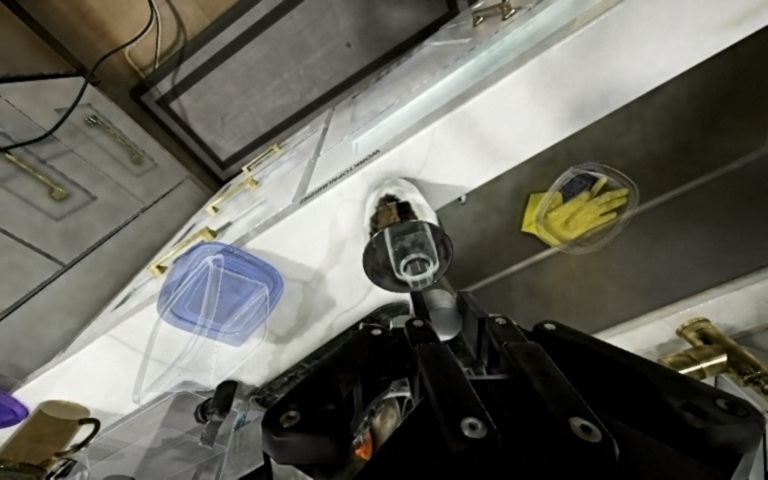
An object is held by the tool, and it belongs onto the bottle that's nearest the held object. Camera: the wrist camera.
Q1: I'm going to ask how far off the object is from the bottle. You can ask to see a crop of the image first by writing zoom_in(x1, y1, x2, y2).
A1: zoom_in(370, 230, 490, 350)
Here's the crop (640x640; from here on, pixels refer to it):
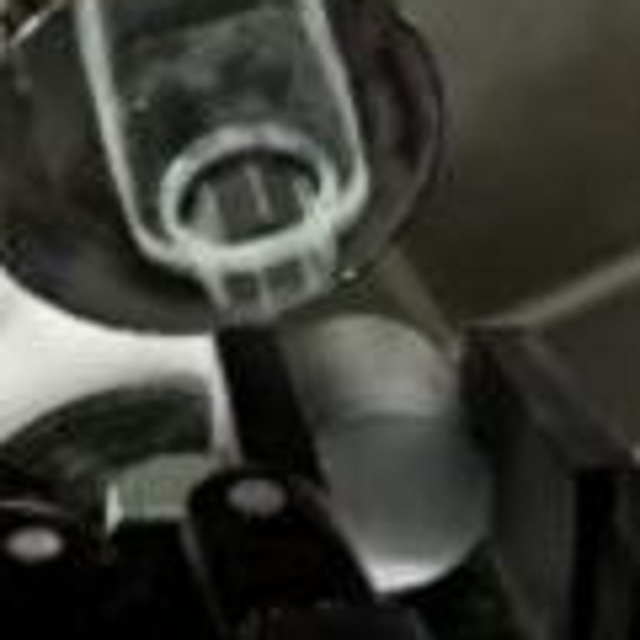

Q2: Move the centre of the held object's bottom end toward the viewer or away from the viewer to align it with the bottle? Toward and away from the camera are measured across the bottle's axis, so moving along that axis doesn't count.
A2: Toward

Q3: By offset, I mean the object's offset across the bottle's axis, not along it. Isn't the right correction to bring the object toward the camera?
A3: Yes
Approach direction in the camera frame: [-0.09, -0.56, 0.82]
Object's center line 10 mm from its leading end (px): (369, 453)
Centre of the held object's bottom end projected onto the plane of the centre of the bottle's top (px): (308, 266)
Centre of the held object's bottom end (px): (351, 401)

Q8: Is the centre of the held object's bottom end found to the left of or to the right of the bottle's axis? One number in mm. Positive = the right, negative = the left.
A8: 4.9

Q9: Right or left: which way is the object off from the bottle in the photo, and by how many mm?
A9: Right, 4.9 mm
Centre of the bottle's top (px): (268, 267)
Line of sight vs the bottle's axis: 44.2°

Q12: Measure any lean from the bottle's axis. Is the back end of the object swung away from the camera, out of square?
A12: No

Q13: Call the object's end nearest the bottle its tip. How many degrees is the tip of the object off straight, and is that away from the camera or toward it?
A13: 14.3°, away from the camera
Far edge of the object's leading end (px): (375, 480)
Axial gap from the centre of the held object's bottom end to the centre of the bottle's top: 22.8 mm
